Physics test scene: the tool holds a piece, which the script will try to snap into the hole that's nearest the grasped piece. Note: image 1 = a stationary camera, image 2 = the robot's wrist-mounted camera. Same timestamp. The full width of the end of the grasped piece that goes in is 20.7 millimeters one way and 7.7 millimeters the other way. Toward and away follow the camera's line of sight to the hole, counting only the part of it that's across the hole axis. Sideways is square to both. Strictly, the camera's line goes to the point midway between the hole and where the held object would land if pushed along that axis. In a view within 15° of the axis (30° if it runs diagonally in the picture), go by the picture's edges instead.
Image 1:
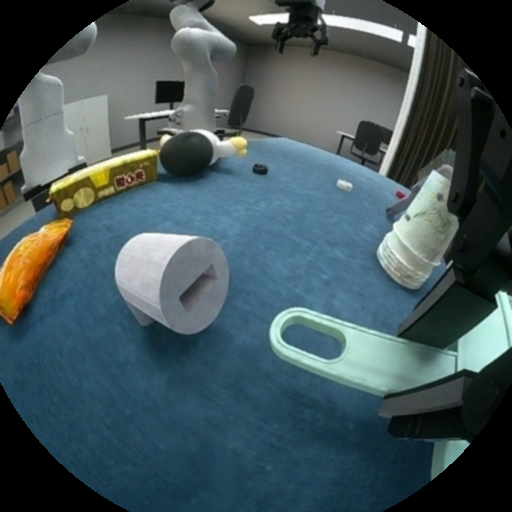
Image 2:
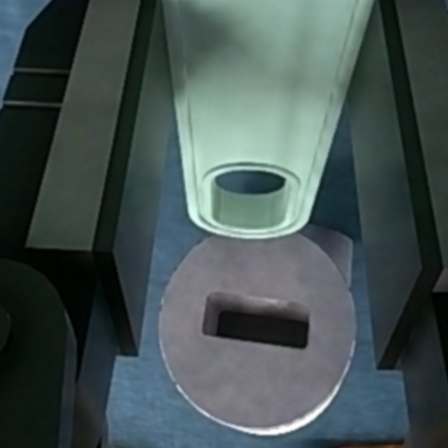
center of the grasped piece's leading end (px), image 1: [273, 324]
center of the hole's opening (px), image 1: [200, 287]
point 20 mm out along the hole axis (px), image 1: [240, 299]
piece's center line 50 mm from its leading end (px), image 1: [395, 368]
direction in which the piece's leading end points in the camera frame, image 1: [-0.85, -0.27, 0.45]
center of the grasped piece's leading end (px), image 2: [247, 219]
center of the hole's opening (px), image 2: [256, 319]
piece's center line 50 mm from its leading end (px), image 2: [261, 66]
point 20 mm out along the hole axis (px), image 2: [249, 302]
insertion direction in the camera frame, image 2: [0.08, 0.47, 0.88]
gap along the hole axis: 30 mm
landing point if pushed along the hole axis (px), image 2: [257, 258]
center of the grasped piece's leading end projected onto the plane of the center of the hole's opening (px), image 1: [211, 305]
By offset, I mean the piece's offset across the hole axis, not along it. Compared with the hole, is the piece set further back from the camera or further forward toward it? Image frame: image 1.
Further back
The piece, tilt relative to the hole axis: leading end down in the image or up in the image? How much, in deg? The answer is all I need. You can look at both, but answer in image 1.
up, 8°
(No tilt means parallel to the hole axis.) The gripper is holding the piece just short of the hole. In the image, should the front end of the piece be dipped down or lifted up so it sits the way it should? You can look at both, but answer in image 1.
down
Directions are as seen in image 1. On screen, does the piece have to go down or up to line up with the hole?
Up
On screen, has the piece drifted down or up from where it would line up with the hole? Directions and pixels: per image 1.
Down
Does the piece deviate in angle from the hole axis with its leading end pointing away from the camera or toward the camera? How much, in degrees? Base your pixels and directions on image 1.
toward, 3°
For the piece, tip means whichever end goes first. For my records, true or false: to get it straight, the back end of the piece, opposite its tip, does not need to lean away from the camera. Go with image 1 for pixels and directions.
True
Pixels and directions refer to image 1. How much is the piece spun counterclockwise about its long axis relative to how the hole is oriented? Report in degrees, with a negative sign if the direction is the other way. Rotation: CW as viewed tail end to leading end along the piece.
6
